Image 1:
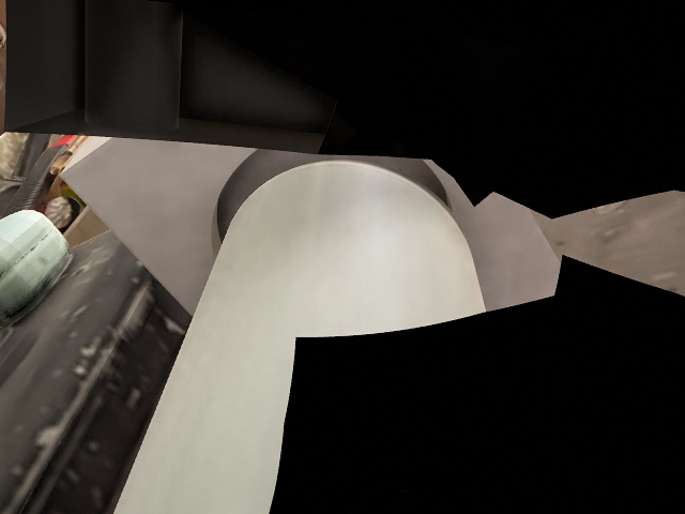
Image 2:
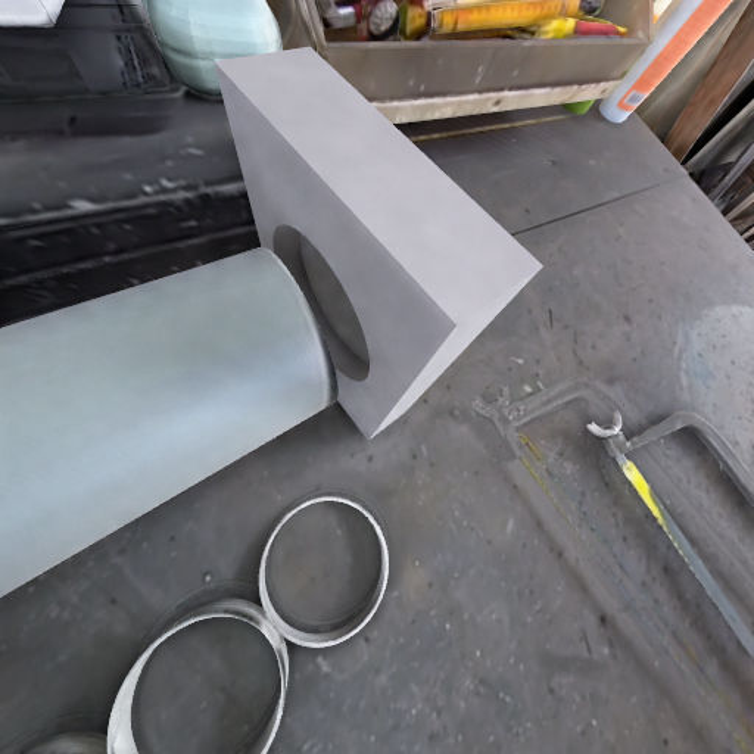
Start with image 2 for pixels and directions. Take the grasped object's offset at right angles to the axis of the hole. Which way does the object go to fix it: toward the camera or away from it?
Toward the camera, 4.9 mm.
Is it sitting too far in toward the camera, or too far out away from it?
Too far out away from it
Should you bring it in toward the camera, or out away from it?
In toward the camera
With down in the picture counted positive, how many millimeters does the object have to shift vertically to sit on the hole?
-2.8 mm
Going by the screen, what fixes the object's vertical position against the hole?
Bring it higher
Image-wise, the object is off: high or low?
Low
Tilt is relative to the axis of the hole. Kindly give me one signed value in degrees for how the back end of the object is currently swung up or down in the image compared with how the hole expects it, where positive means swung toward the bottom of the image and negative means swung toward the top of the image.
-4°
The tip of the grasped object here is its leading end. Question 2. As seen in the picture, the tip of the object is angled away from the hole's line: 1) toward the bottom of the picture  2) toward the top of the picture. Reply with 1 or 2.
1
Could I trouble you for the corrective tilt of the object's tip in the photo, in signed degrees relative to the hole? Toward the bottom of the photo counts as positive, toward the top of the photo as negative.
-4°
